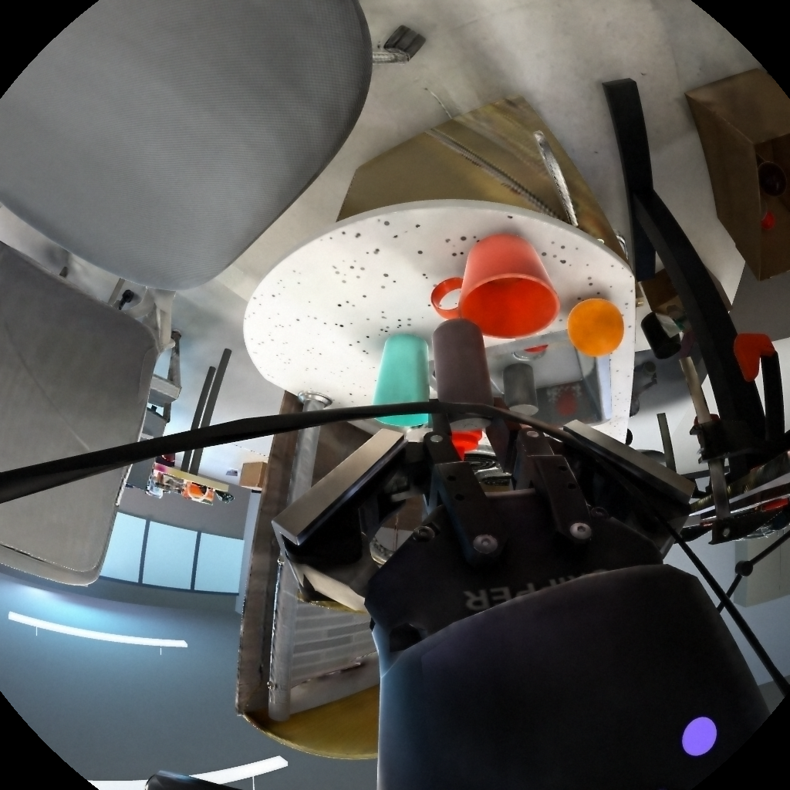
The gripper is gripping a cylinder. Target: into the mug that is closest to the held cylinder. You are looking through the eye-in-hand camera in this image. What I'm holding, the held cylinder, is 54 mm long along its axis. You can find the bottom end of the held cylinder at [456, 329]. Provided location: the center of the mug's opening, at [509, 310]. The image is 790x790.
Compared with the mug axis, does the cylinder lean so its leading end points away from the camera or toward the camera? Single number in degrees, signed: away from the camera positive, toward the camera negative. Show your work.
Leading end at [456, 329]
50 mm back along its center line: [467, 417]
If it were straight, that would be at [455, 415]
The difference has a component of 2.4 px away from the camera
At about 0.77 px/mm, that's 2.4 / 0.77 = 3.1 mm
Its back end leans asin(3.1 / 50) = 4° that way, so its leading end points toward the camera
So: -4
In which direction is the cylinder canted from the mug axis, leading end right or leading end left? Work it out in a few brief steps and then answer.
Leading end at [456, 329]
50 mm back along its center line: [467, 417]
If it were straight, that would be at [455, 415]
The difference has a component of 11.9 px right
At about 2.06 px/mm, that's 11.9 / 2.06 = 5.8 mm
Its back end leans asin(5.8 / 50) = 7° that way, so its leading end points left
So: Left
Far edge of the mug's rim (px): [508, 337]
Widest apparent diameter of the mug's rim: 94 px
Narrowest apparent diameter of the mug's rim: 60 px
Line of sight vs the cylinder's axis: 58 degrees
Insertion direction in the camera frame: [0.09, -0.91, 0.41]
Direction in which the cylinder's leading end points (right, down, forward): [-0.04, -0.92, 0.38]
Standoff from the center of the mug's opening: 11.9 mm
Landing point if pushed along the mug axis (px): [455, 313]
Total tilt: 8 degrees
